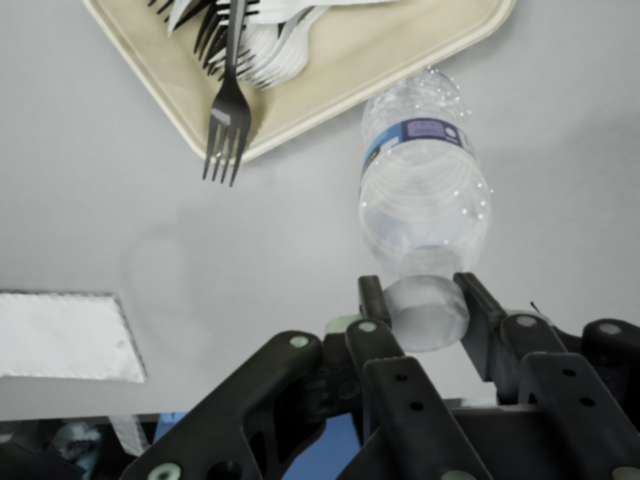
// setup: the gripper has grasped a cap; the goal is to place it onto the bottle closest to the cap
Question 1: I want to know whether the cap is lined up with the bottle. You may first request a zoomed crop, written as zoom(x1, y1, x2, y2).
zoom(320, 210, 480, 370)
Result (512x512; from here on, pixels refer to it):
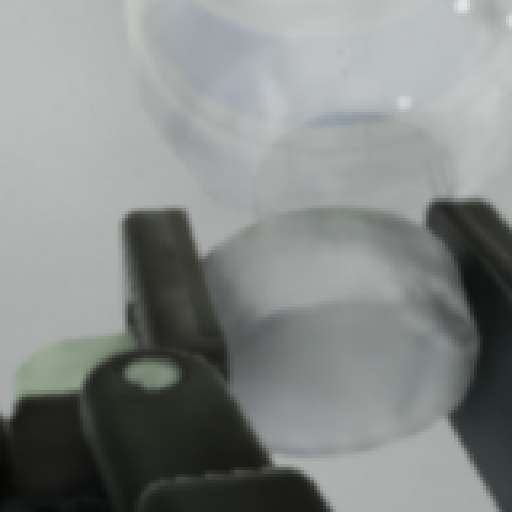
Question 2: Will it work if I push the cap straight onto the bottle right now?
No. Swing the cap's rear end 6° to the left and 12° nearer to the camera, pivoting on its leading end. Move the cap 5 mm to the right and 7 mm further from the camera. Then push it straight on.
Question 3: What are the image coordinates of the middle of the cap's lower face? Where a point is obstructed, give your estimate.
(316, 291)
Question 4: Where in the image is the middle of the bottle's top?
(358, 239)
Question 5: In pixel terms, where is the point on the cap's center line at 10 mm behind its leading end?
(333, 368)
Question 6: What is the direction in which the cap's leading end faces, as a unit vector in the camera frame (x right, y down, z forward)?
[-0.02, -0.71, 0.71]
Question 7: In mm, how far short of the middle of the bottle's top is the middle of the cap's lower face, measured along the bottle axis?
17 mm
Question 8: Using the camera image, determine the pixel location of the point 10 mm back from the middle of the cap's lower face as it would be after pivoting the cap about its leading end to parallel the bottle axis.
(321, 356)
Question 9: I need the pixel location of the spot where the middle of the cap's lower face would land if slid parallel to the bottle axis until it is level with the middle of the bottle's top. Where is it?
(309, 194)
